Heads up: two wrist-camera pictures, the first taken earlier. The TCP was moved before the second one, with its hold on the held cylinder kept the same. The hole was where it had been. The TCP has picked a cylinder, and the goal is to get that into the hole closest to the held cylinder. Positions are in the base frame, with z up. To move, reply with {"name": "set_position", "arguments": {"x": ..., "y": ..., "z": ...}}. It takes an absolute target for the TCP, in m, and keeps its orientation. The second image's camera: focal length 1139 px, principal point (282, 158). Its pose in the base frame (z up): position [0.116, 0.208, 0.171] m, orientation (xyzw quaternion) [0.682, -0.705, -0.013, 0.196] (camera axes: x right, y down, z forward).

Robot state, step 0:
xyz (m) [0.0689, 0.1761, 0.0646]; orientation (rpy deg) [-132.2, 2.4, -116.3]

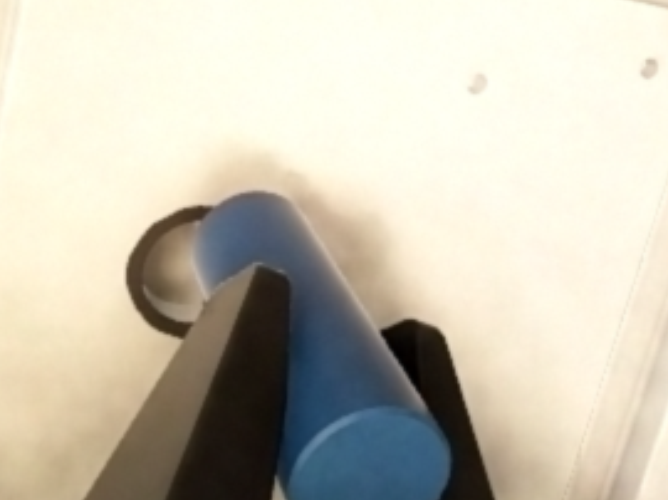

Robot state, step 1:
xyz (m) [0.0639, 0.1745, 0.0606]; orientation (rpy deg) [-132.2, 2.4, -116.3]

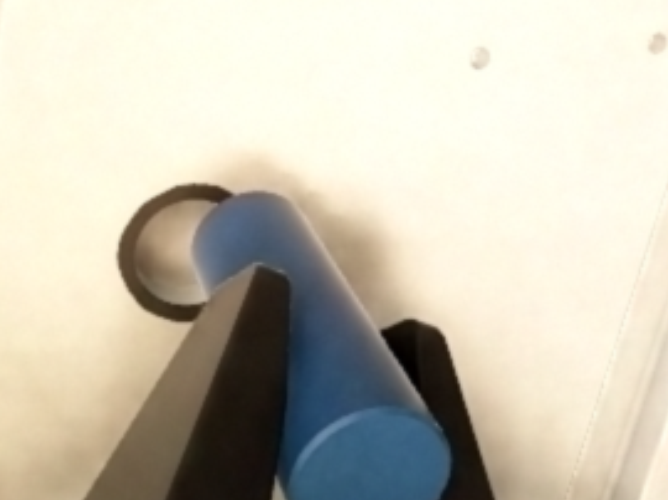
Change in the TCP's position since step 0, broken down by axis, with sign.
[-0.0050, -0.0016, -0.0040]

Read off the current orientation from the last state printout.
[-132.2, 2.4, -116.3]

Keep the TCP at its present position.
{"name": "set_position", "arguments": {"x": 0.0639, "y": 0.1745, "z": 0.0606}}
